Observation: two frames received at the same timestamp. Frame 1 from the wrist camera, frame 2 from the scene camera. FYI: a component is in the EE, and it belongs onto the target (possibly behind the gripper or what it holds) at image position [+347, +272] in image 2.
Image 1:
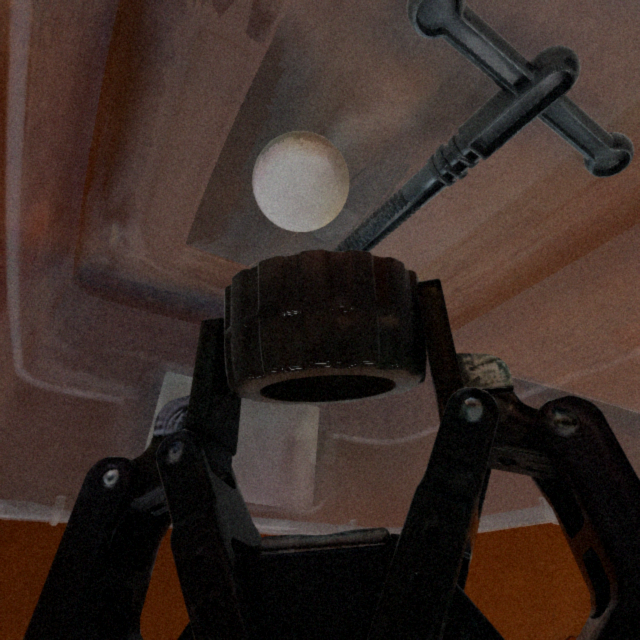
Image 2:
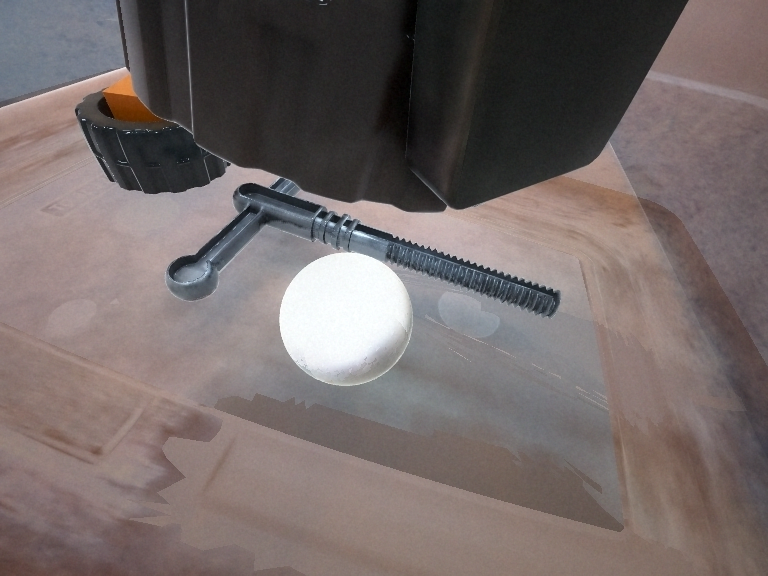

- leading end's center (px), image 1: [322, 292]
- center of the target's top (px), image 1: [302, 217]
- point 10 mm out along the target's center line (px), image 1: [302, 237]
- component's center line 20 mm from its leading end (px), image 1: [325, 352]
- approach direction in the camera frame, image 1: [-0.04, -0.84, 0.55]
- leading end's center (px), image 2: [341, 116]
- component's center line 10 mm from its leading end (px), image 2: [355, 51]
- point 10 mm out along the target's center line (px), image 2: [347, 240]
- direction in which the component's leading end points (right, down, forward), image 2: [-0.31, 0.69, 0.65]
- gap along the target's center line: 33.7 mm
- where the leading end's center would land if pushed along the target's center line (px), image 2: [343, 256]
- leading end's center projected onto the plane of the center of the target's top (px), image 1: [317, 216]
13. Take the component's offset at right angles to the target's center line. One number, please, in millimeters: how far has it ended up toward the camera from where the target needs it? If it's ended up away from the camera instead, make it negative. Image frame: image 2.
-5.5 mm
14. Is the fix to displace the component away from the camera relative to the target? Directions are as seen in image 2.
No
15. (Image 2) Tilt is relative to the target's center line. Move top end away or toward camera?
toward
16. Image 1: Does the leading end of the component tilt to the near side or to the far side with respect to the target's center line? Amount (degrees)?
14° to the near side
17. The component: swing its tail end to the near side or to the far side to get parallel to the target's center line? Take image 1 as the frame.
near side
